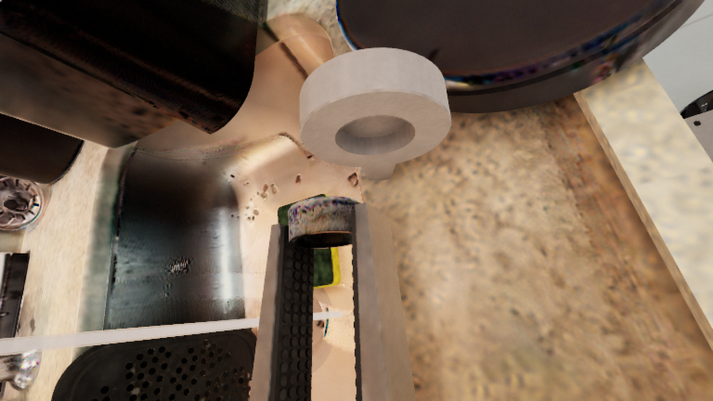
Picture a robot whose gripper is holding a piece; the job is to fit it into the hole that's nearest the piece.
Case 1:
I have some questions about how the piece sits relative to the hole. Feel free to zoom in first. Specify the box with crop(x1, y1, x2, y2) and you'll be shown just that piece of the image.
crop(160, 70, 440, 350)
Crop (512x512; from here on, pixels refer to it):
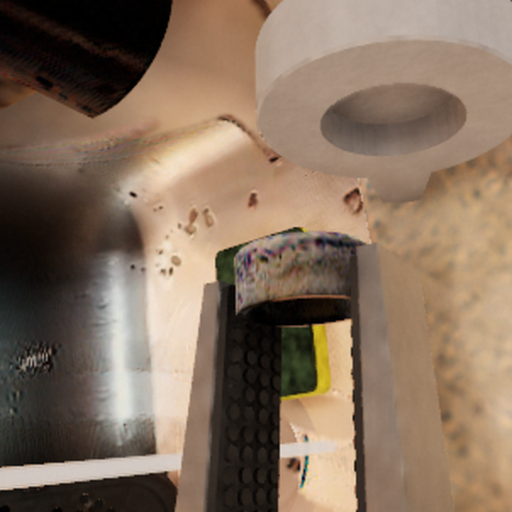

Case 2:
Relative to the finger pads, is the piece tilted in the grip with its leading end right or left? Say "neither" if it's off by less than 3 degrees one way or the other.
neither

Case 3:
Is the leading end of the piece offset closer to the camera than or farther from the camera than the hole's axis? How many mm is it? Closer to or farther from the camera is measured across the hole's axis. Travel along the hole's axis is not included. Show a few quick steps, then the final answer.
Leading end at (303, 251), hole at (393, 124)
Gap along the axis ≈ 23.0 mm
Pushed straight in, it lands at (300, 155)
Its miss has a component of 26.6 px farther from the camera
Scale that way ≈ 2.12 px/mm
Offset = 26.6 / 2.12 = 12.5 mm
Answer: 12.5 mm farther

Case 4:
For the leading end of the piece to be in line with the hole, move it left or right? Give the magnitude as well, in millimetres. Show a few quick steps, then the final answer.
Leading end at (303, 251), hole at (393, 124)
Gap along the axis ≈ 23.0 mm
Pushed straight in, it lands at (300, 155)
Its miss has a component of 94.2 px left
Scale that way ≈ 4.53 px/mm
Offset = 94.2 / 4.53 = 20.8 mm
Answer: 20.8 mm right

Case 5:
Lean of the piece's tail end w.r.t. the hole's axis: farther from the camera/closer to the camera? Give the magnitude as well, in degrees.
1 degree farther

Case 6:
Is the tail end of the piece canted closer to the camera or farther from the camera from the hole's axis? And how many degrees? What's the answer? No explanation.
1 degree farther
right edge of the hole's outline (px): (466, 120)
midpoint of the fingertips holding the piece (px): (312, 290)
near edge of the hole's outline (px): (397, 82)
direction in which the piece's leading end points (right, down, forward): [-0.09, -0.95, 0.29]
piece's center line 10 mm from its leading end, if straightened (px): (304, 295)
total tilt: 2 degrees
